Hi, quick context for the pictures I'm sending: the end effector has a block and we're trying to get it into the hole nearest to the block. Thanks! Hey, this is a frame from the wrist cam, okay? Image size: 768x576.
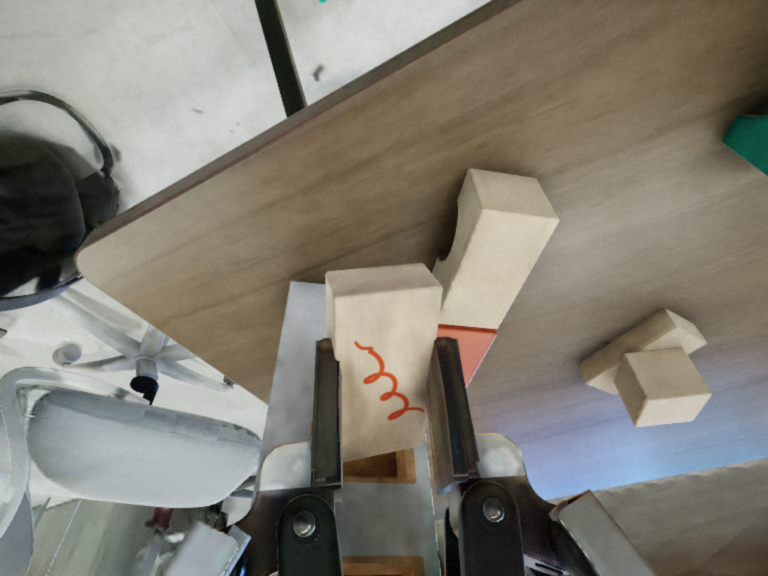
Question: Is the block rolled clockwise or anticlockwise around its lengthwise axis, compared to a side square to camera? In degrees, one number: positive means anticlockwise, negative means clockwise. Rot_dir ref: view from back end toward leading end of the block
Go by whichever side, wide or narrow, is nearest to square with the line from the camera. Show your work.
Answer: Across its leading end, its midline runs from [333, 445] to [415, 429]
Square to the camera, that would run from [333, 435] to [418, 438]
So it's rolled about 17° anticlockwise
Answer: 17

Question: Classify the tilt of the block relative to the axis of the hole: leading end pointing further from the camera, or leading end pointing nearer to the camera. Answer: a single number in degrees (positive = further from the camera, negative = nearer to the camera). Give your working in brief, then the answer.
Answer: If it were straight, the block would be seen about 27° from end-on
It's seen about 41° from end-on
Its back end leans 41 - 27 = 14° further from the camera, so its leading end points nearer to the camera
Answer: -14

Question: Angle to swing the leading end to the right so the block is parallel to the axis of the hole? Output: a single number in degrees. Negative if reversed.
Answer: -11

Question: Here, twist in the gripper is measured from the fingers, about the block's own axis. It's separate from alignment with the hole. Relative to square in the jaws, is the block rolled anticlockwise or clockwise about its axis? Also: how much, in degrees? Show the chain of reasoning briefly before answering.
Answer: Across its leading end, its midline runs from [333, 445] to [415, 429]
Square in the fingers, that would run from [333, 438] to [417, 435]
So it's rolled about 11° anticlockwise
Answer: 11° anticlockwise

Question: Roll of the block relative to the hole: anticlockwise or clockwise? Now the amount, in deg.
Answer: 12° anticlockwise
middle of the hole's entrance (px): [362, 451]
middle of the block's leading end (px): [375, 436]
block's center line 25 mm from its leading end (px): [378, 380]
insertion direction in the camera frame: [-0.16, 0.70, 0.69]
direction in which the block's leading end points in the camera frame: [-0.04, 0.87, 0.49]
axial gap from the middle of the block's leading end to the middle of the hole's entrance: 12.9 mm
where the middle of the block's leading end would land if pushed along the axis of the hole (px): [370, 453]
